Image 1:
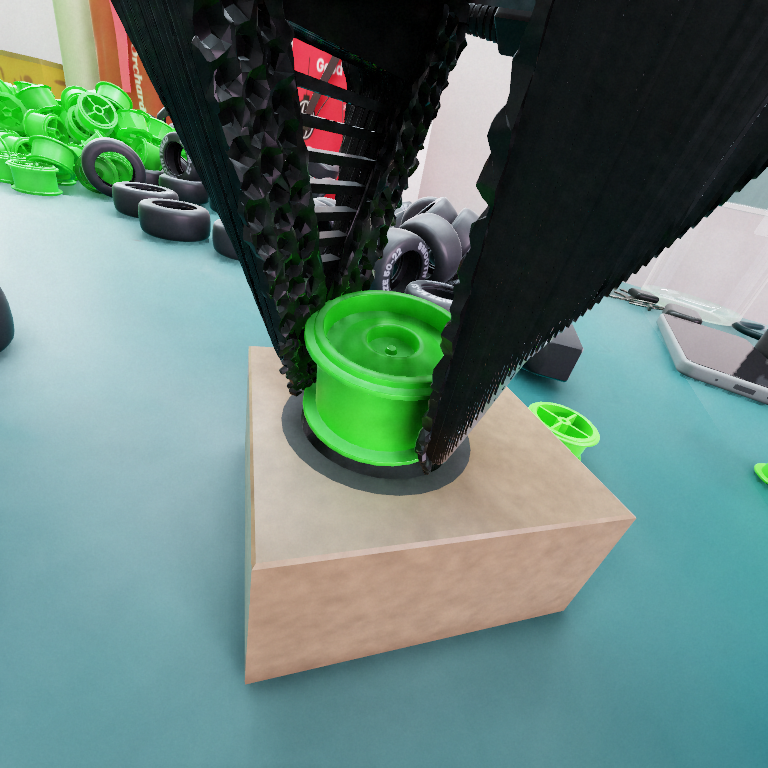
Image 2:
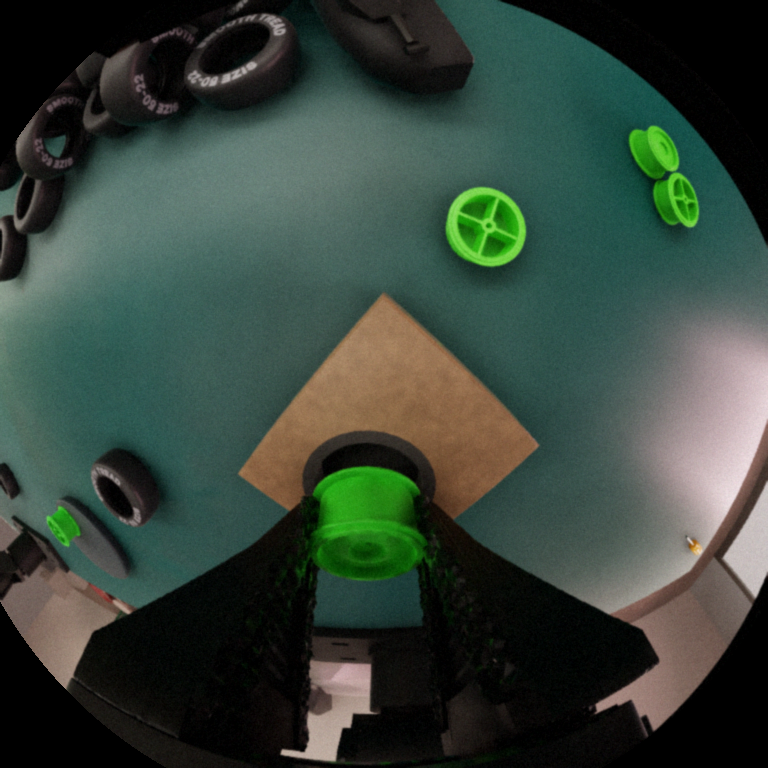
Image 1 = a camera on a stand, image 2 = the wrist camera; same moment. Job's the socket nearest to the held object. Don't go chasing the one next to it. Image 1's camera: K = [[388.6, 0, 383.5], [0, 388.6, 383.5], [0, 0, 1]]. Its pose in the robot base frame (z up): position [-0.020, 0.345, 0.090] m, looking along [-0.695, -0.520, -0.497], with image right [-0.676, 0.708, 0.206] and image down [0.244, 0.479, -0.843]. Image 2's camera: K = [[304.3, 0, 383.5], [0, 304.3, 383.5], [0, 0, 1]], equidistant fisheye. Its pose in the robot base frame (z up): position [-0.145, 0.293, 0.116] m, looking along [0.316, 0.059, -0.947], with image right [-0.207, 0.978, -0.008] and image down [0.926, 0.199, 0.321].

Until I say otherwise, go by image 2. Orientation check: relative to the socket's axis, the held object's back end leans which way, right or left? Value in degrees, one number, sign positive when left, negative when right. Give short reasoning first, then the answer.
Leading end at (366, 500)
20 mm back along its center line: (367, 554)
If it were straight, that would be at (362, 546)
The difference has a component of 5.1 px right
At about 3.67 px/mm, that's 5.1 / 3.67 = 1.4 mm
Its back end leans asin(1.4 / 20) = 4° that way, so its leading end points left
=> -4
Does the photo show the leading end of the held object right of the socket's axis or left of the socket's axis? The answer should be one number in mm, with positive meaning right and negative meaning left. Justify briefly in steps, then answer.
Leading end at (366, 500), socket at (368, 489)
Gap along the axis ≈ 4.5 mm
Pushed straight in, it lands at (367, 491)
Its miss has a component of 0.7 px left
Scale that way ≈ 3.02 px/mm
Offset = 0.7 / 3.02 = 0.2 mm
=> -0.2
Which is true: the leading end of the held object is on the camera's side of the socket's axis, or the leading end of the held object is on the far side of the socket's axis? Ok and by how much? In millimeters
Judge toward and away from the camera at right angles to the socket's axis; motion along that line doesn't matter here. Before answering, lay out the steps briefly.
Image 2: leading end at (366, 500), socket at (368, 489)
Image 1: leading end at (379, 408), socket at (378, 423)
Let g be the gap along the axis, d the offset away from image 2's camera, and s the offset to the right in image 2
s ≈ -0.2 mm
In image 2 it looks 3.5 mm out along the axis: 0.63 g + 0.78 d = 3.5
In image 1 it looks 3.3 mm out along the axis: 0.81 g - 0.51 d - 0.28 s = 3.3
Solving: g = 4.5 mm, d = 0.8 mm
=> far side, 0.8 mm
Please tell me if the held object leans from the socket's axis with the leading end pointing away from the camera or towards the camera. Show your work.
Leading end at (366, 500)
20 mm back along its center line: (367, 554)
If it were straight, that would be at (362, 546)
The difference has a component of 8.0 px away from the camera
At about 2.23 px/mm, that's 8.0 / 2.23 = 3.6 mm
Its back end leans asin(3.6 / 20) = 10° that way, so its leading end points towards the camera
=> towards
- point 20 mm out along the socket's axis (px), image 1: (397, 348)
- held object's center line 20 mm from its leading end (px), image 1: (393, 337)
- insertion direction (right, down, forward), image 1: [-0.21, 0.84, 0.50]
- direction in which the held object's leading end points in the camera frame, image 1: [-0.15, 0.74, 0.65]
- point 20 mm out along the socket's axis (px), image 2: (364, 532)
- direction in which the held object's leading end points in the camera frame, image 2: [-0.05, -0.49, 0.87]
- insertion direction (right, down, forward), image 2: [0.01, -0.32, 0.95]
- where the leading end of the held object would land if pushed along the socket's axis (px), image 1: (375, 424)
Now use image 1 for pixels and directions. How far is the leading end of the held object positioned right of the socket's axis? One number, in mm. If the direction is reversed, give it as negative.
-0.7
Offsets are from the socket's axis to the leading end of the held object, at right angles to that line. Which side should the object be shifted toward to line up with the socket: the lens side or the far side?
the far side
